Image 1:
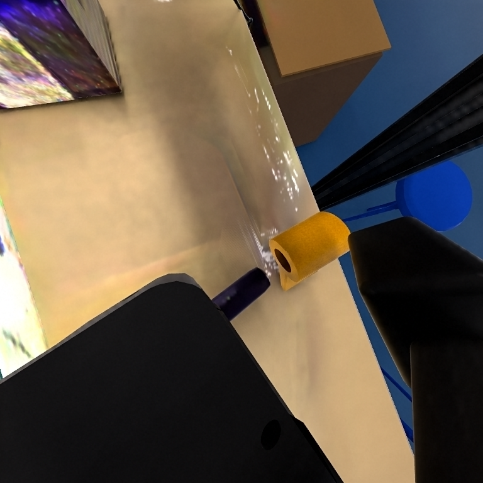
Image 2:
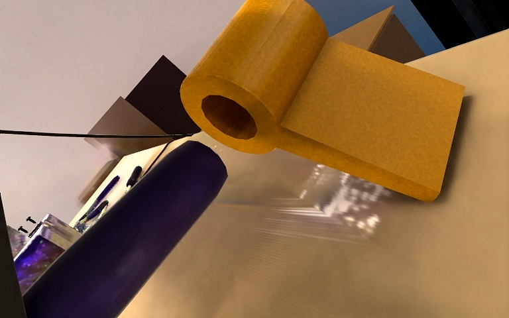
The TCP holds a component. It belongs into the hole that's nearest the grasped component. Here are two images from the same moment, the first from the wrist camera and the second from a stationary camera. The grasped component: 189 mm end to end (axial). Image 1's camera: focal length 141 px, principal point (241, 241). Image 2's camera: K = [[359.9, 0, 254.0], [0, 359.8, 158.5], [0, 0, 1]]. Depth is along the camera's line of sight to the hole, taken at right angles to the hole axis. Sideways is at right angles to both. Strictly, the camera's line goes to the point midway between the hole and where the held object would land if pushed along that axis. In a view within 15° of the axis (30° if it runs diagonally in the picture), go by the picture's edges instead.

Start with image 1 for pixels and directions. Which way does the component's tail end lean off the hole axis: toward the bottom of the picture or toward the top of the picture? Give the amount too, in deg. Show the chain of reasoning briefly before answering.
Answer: Leading end at (264, 274)
30 mm back along its center line: (237, 296)
If it were straight, that would be at (235, 292)
The difference has a component of 4.2 px toward the bottom of the picture
At about 1.24 px/mm, that's 4.2 / 1.24 = 3.4 mm
Its tail end leans asin(3.4 / 30) = 7° that way, so its leading end points toward the top of the picture
=> down, 7 degrees
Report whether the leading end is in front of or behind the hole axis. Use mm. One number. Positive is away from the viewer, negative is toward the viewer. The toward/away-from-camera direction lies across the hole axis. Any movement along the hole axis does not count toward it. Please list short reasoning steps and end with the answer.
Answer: Image 1: leading end at (264, 274), hole at (282, 260)
Image 2: leading end at (208, 157), hole at (228, 118)
Let g be the gap along the axis, d the offset away from image 1's camera, and s the offset downward in image 1
s ≈ 3.0 mm
In image 1 it looks 19.6 mm out along the axis: 0.96 g + 0.27 d = 19.6
In image 2 it looks 1.5 mm across the axis (right is positive): 1.0 d + 0.02 s = 1.5
Solving: g = 20.0 mm, d = 1.4 mm
=> 1.4
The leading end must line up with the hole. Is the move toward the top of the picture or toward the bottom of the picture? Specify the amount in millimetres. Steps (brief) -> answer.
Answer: Leading end at (264, 274), hole at (282, 260)
Gap along the axis ≈ 20.0 mm
Pushed straight in, it lands at (283, 263)
Its miss has a component of 3.5 px toward the bottom of the picture
Scale that way ≈ 1.16 px/mm
Offset = 3.5 / 1.16 = 3.0 mm
=> up, 3.0 mm
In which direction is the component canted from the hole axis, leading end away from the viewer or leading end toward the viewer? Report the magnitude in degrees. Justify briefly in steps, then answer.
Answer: If it were straight, the component would be seen about 83° from end-on
It's seen about 75° from end-on
Its tail end leans 83 - 75 = 8° toward the viewer, so its leading end points away from the viewer
=> away, 8 degrees
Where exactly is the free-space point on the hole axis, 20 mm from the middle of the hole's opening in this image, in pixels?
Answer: (263, 271)
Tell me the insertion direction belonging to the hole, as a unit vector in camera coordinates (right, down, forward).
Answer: [0.87, -0.48, 0.10]
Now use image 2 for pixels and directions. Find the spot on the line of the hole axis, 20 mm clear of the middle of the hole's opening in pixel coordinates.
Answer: (202, 158)
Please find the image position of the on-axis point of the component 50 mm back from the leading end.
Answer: (101, 275)
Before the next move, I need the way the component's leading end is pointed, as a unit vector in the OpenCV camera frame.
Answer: [0.51, -0.64, 0.57]
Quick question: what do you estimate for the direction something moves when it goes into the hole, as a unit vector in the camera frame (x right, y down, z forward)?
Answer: [0.43, -0.77, 0.46]
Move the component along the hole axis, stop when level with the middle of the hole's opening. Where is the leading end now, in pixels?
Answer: (234, 117)
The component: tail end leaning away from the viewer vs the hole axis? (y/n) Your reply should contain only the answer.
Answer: no
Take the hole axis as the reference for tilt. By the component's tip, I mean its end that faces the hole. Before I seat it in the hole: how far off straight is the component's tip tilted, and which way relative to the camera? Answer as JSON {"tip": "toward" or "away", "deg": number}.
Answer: {"tip": "away", "deg": 7}
